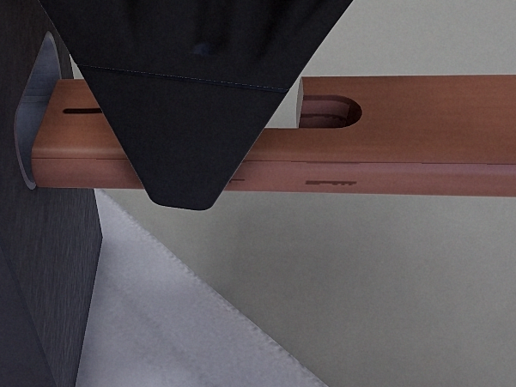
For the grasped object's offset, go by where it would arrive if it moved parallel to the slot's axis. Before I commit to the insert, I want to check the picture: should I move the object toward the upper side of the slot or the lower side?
Move it toward the upper side in the picture.
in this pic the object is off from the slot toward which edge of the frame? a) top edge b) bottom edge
b
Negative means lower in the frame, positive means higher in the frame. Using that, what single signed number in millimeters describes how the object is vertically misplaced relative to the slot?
-5 mm
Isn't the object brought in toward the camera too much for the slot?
No
